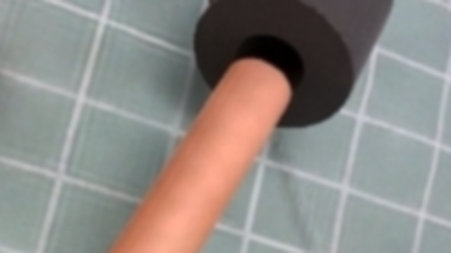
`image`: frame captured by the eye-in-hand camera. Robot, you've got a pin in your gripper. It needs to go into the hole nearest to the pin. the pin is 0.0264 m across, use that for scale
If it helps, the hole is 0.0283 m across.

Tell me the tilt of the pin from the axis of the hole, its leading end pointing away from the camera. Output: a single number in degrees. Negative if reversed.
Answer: -9.3
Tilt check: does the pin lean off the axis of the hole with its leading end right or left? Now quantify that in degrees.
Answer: 0.5° right
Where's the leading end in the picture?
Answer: (262, 80)
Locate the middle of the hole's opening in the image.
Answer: (268, 65)
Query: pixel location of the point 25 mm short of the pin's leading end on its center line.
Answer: (231, 129)
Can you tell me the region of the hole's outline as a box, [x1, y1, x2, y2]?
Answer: [235, 34, 304, 94]
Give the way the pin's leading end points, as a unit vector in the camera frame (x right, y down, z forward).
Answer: [0.52, -0.80, 0.30]
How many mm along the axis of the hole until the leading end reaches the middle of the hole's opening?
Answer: 8.3 mm
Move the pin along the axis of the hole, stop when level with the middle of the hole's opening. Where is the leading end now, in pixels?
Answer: (270, 66)
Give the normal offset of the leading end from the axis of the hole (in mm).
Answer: 0.7
